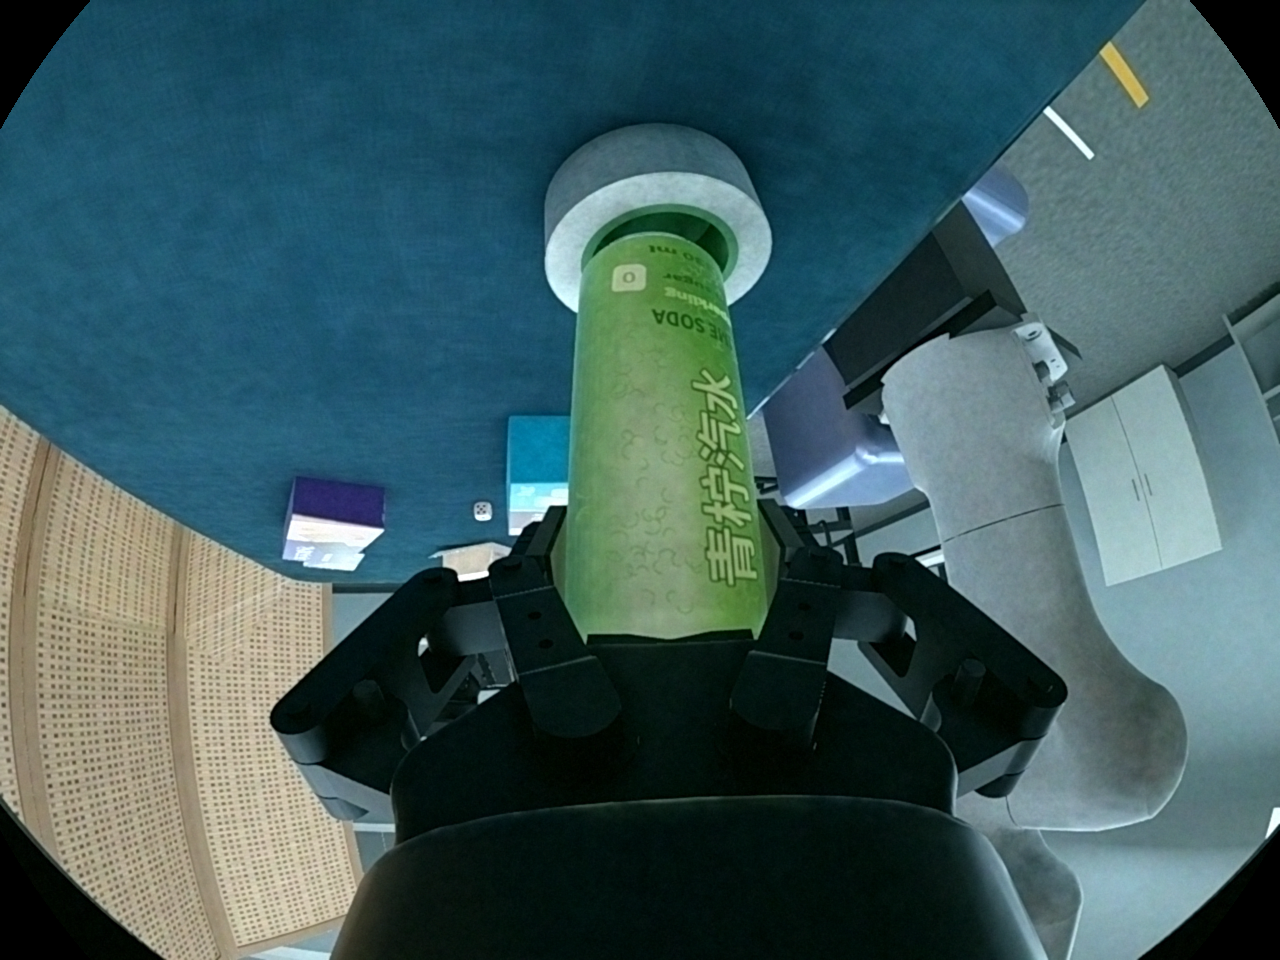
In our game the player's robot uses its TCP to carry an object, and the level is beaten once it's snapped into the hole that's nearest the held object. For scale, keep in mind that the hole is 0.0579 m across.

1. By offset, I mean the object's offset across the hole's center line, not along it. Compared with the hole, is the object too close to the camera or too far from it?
Too close

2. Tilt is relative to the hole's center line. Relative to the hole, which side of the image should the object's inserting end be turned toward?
Left

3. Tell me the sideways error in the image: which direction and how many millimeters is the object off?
Left, 5 mm

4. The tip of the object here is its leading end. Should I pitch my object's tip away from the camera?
No.

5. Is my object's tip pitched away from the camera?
Yes.
